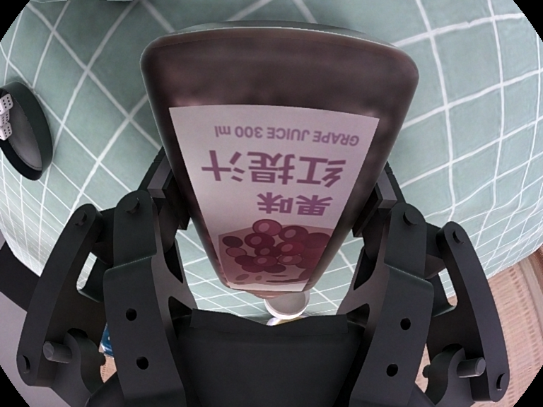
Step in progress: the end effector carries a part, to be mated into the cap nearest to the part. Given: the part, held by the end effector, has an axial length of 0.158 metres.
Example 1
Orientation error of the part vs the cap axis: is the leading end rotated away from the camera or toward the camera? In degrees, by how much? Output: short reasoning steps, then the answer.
If it were straight, the part would be seen about 26° from end-on
It's seen about 20° from end-on
Its back end leans 26 - 20 = 6° toward the camera, so its leading end points away from the camera
Answer: Away, 6 degrees
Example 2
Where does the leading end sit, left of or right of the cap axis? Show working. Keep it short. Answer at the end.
Leading end at (267, 277), cap at (287, 293)
Gap along the axis ≈ 26.3 mm
Pushed straight in, it lands at (266, 290)
Its miss has a component of 21.4 px left
Scale that way ≈ 1.15 px/mm
Offset = 21.4 / 1.15 = 18.6 mm
Answer: Left
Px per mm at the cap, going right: 1.1
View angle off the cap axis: 23 degrees
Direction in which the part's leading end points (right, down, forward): [-0.03, 0.63, 0.78]
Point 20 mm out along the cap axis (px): (290, 284)
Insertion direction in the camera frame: [-0.05, 0.71, 0.70]
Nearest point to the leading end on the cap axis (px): (291, 281)
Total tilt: 6 degrees
